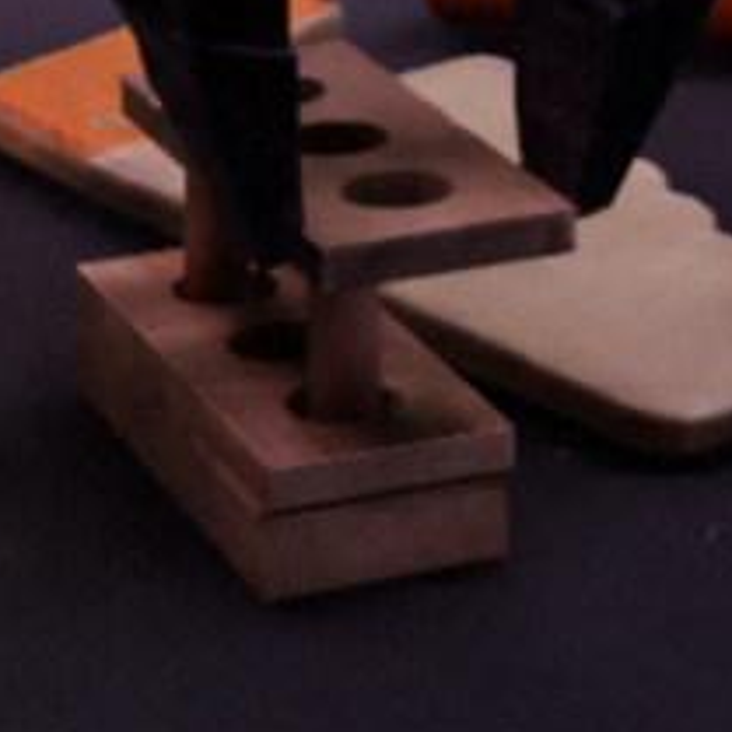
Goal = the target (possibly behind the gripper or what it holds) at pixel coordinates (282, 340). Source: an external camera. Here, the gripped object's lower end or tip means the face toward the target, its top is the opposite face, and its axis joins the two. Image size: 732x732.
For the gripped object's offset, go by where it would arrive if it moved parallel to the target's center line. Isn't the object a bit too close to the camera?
Yes
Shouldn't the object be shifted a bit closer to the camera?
No
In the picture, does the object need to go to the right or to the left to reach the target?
It needs to go to the left.
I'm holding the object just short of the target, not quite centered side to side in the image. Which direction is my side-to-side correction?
Leftward.
